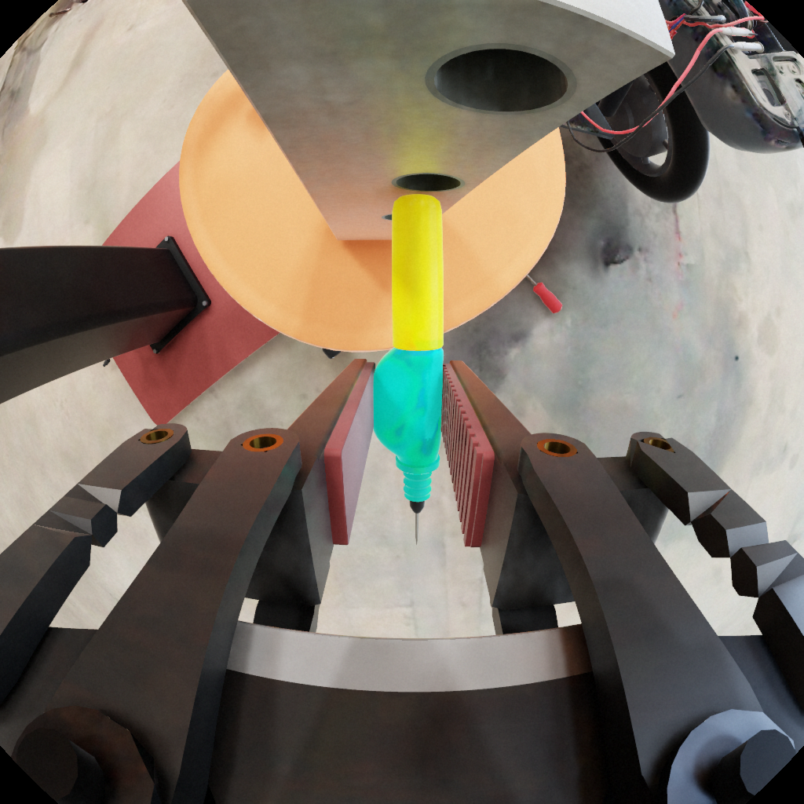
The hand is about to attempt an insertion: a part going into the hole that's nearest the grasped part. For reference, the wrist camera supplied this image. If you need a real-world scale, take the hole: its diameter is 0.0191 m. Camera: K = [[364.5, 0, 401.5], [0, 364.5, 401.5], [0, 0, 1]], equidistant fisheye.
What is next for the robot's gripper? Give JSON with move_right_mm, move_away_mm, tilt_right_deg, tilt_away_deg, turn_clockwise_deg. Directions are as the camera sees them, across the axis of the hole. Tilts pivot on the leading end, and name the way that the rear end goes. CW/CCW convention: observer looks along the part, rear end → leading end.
{"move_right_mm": 3.5, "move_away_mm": -7.1, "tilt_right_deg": -1, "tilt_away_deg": -1, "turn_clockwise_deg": 0}
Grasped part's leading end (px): (416, 195)
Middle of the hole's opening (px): (428, 183)
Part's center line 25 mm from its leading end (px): (417, 272)
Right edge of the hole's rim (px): (460, 184)
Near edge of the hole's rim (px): (428, 174)
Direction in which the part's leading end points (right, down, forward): [-0.01, -0.94, -0.33]
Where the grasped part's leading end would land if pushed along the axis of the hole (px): (416, 188)
